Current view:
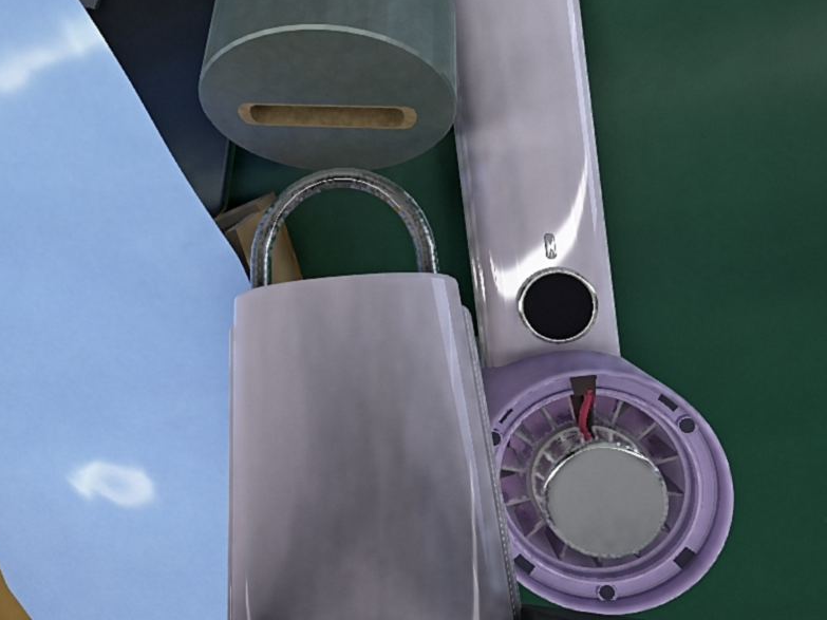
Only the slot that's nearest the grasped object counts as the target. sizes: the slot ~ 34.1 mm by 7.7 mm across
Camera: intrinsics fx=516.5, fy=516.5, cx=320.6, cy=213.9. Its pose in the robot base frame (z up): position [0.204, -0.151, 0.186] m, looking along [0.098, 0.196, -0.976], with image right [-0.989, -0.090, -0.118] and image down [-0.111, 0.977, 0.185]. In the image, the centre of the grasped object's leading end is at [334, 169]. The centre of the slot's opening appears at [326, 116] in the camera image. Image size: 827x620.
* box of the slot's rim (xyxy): [247, 104, 405, 127]
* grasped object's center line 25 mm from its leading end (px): [346, 305]
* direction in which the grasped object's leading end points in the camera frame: [-0.06, -0.92, 0.39]
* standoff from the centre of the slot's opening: 19.6 mm
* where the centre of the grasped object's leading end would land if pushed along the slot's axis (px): [342, 80]
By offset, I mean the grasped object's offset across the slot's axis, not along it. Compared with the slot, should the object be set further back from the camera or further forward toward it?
Further back
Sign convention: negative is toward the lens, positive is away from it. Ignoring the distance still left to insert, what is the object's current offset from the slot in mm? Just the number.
-13.6
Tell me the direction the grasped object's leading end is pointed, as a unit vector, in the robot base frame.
[0.20, -0.82, -0.54]
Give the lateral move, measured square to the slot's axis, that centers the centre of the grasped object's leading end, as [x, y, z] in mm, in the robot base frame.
[3.7, 7.3, -11.1]
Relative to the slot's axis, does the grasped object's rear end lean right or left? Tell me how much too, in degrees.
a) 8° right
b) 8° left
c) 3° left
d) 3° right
a
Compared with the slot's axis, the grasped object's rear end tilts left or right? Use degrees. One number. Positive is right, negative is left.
+8
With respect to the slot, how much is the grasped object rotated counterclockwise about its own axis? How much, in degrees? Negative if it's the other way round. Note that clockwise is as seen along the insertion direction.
+1
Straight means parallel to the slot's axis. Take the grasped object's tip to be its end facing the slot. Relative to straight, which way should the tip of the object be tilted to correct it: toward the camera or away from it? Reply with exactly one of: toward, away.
toward
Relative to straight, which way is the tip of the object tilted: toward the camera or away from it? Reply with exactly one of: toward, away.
away
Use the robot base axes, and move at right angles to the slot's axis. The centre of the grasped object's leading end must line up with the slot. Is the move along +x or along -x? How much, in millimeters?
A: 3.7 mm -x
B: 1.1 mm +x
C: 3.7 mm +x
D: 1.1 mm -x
C
